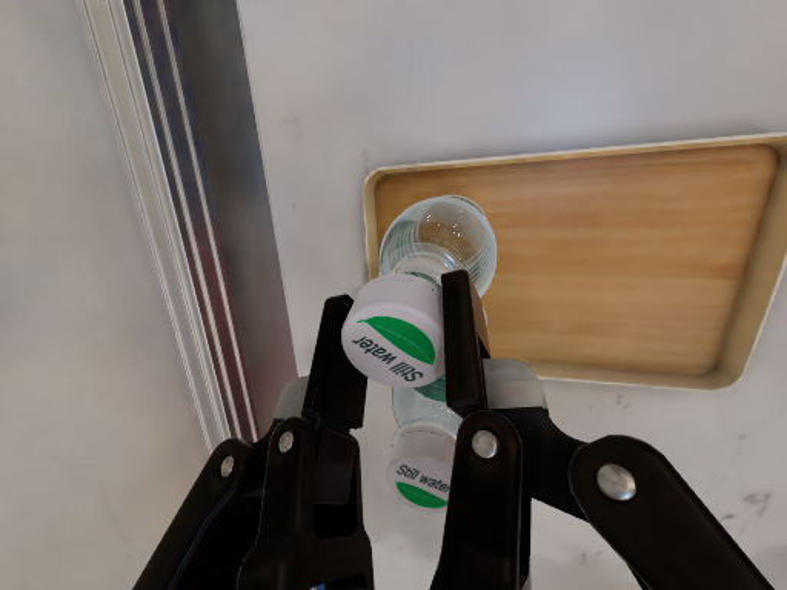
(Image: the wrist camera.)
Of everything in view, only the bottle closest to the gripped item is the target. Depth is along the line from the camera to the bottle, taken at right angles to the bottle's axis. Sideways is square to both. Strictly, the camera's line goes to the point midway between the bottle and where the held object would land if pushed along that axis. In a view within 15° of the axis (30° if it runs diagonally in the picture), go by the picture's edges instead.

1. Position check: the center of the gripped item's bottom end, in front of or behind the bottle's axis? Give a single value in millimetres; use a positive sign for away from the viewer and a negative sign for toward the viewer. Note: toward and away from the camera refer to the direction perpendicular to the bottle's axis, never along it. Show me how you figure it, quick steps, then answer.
Leading end at (404, 317), bottle at (413, 304)
Gap along the axis ≈ 4.5 mm
Pushed straight on, it lands at (406, 312)
Its miss has a component of 10.6 px away from the viewer
Scale that way ≈ 2.76 px/mm
Offset = 10.6 / 2.76 = 3.8 mm
Answer: 3.8

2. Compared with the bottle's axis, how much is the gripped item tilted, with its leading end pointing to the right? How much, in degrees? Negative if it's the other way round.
-7

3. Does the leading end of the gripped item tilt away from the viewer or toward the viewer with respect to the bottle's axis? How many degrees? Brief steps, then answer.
Leading end at (404, 317)
10 mm back along its center line: (397, 338)
If it were straight, that would be at (396, 331)
The difference has a component of 6.4 px away from the viewer
At about 3.0 px/mm, that's 6.4 / 3.0 = 2.1 mm
Its rear end leans asin(2.1 / 10) = 12° that way, so its leading end points toward the viewer
Answer: 12 degrees toward

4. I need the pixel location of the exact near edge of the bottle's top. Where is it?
(431, 270)

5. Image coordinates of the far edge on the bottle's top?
(397, 334)

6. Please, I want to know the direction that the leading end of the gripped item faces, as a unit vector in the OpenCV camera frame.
[0.22, -0.54, 0.81]

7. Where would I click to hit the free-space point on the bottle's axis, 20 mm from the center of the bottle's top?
(399, 330)
